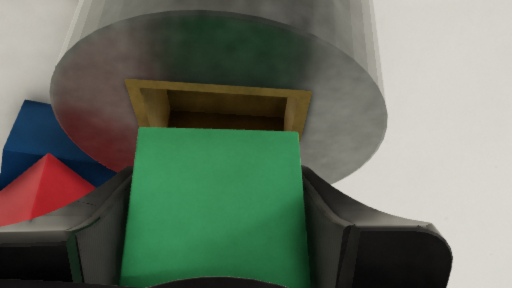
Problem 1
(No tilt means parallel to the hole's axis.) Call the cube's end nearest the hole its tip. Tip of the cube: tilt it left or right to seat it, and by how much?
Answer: Right by 4°
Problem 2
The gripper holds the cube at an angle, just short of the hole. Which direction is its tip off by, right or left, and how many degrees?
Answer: Left, 4 degrees
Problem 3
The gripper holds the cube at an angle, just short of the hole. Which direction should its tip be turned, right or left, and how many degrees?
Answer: Right, 4 degrees
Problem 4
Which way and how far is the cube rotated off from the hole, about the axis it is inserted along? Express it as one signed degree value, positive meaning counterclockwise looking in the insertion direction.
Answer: -3°
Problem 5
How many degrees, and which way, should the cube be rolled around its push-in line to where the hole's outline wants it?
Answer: 3° counterclockwise.
